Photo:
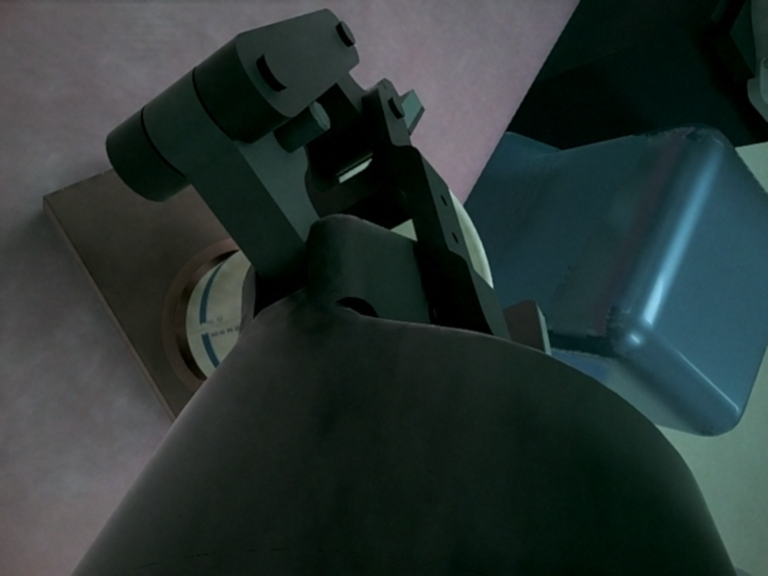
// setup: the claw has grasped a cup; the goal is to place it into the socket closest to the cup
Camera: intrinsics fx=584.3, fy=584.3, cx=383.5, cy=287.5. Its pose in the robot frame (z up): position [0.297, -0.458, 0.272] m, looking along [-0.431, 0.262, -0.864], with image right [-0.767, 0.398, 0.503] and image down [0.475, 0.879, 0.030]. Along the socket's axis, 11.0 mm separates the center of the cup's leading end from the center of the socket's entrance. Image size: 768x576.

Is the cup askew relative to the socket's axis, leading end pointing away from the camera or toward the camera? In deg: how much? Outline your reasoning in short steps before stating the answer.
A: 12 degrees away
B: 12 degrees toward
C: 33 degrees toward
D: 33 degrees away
Leading end at (250, 326)
10 mm back along its center line: (266, 322)
If it were straight, that would be at (259, 329)
The difference has a component of 5.3 px away from the camera
At about 2.67 px/mm, that's 5.3 / 2.67 = 2.0 mm
Its back end leans asin(2.0 / 10) = 12° that way, so its leading end points toward the camera
Answer: B
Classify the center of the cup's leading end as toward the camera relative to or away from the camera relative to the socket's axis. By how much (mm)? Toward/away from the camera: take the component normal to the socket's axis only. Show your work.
Leading end at (250, 326), socket at (252, 322)
Gap along the axis ≈ 11.0 mm
Pushed straight in, it lands at (242, 324)
Its miss has a component of 9.2 px toward the camera
Scale that way ≈ 2.49 px/mm
Offset = 9.2 / 2.49 = 3.7 mm
Answer: Toward, 3.7 mm
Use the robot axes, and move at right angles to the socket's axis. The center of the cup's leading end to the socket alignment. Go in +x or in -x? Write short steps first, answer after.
Move down in the image ≈ -1.8 mm, along [0.71, 0.71, 0.00]
Move away from the camera ≈ 3.7 mm, along [-0.71, 0.71, 0.00]
x: -1.8 × 0.71 + 3.7 × -0.71 = -3.9 mm
Answer: -x
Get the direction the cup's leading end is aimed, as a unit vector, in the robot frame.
[0.34, 0.06, -0.94]
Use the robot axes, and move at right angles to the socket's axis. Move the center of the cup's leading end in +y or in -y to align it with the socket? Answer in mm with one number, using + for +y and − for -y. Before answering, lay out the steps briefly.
Move down in the image ≈ -1.8 mm, along [0.71, 0.71, 0.00]
Move away from the camera ≈ 3.7 mm, along [-0.71, 0.71, 0.00]
y: -1.8 × 0.71 + 3.7 × 0.71 = 1.3 mm
Answer: +1.3
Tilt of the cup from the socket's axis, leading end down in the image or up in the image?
Down
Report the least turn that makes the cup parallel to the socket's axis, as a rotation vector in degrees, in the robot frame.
[-4, 20, 0]
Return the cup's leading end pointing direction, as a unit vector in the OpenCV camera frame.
[-0.71, 0.19, 0.68]
